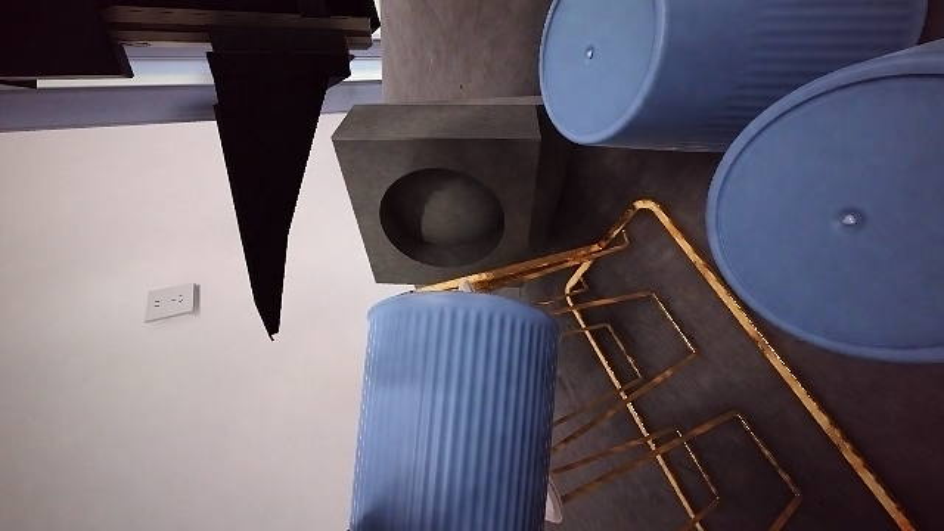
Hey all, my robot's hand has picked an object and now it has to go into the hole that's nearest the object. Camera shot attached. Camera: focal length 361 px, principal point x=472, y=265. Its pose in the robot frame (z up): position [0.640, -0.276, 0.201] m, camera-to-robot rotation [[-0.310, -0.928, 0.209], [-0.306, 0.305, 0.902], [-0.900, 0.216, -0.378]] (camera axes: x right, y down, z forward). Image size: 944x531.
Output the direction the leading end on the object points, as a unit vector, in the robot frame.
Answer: [0.89, 0.14, -0.44]

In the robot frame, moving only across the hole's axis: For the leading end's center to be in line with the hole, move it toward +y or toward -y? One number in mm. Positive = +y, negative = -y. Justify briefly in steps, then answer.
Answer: Move to the right ≈ -19.5 mm, along [-0.42, -0.21, -0.88]
Move away from the viewer ≈ 32.6 mm, along [-0.45, 0.89, 0.00]
y: -19.5 × -0.21 + 32.6 × 0.89 = 33.1 mm
Answer: 33.1

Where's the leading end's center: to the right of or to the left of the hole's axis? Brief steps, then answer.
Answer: Leading end at x=464, y=329, hole at x=442, y=223
Gap along the axis ≈ 109.8 mm
Pushed straight in, it lands at x=475, y=189
Its miss has a component of 28.6 px to the right
Scale that way ≈ 1.46 px/mm
Offset = 28.6 / 1.46 = 19.6 mm
Answer: right

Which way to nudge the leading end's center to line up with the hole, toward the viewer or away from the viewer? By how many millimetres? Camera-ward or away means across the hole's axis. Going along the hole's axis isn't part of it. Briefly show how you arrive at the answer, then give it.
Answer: Leading end at x=464, y=329, hole at x=442, y=223
Gap along the axis ≈ 109.8 mm
Pushed straight in, it lands at x=475, y=189
Its miss has a component of 38.6 px toward the viewer
Scale that way ≈ 1.19 px/mm
Offset = 38.6 / 1.19 = 32.4 mm
Answer: 32.4 mm away

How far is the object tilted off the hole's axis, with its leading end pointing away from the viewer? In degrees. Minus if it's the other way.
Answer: -16

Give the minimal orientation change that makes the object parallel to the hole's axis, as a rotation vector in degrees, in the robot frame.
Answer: [6, 4, 14]

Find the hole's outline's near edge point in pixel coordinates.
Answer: x=447, y=168

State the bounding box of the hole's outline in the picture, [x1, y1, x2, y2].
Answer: [379, 168, 504, 267]

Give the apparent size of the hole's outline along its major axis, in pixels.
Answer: 126

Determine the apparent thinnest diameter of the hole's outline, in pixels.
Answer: 98

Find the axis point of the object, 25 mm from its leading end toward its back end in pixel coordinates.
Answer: x=459, y=388

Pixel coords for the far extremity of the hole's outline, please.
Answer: x=437, y=266

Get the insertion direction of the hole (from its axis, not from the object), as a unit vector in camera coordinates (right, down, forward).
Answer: [0.05, -0.71, 0.70]
